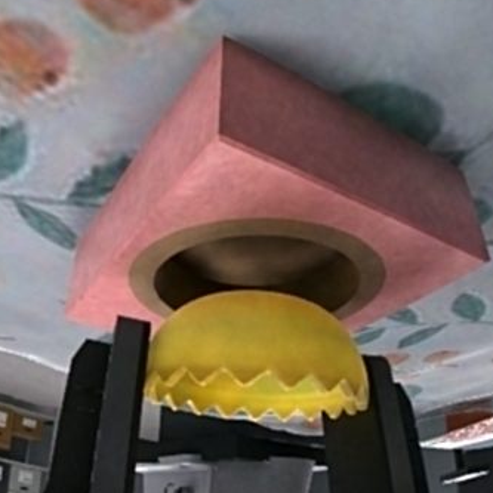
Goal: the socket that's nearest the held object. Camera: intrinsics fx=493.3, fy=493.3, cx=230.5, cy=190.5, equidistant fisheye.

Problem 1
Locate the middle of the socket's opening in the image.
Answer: [257, 290]
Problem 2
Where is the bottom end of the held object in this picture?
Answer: [257, 309]
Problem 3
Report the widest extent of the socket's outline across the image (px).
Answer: 207 px
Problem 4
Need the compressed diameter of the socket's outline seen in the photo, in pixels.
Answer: 93 px
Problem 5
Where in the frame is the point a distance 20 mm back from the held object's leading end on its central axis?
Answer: [251, 399]
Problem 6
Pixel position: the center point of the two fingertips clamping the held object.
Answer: [247, 377]
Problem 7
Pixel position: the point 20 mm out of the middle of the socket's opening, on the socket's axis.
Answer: [258, 376]
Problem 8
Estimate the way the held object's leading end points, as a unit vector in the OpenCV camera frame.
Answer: [0.08, -0.83, 0.55]
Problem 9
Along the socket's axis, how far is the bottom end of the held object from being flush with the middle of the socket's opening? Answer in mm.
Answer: 5 mm
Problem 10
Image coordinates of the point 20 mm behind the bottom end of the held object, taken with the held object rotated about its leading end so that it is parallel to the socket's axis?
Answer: [258, 398]
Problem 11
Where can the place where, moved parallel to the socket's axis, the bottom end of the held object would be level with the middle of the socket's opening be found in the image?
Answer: [257, 290]
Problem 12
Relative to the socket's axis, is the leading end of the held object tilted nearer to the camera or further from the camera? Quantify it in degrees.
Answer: Nearer, 4°
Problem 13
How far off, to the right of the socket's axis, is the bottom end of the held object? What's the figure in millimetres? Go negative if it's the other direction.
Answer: 0
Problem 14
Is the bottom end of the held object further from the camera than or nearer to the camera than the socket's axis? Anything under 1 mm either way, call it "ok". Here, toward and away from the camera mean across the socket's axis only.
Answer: ok
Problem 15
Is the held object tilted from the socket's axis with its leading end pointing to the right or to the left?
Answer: Right
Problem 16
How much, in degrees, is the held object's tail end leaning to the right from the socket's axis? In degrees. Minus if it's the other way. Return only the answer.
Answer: -4
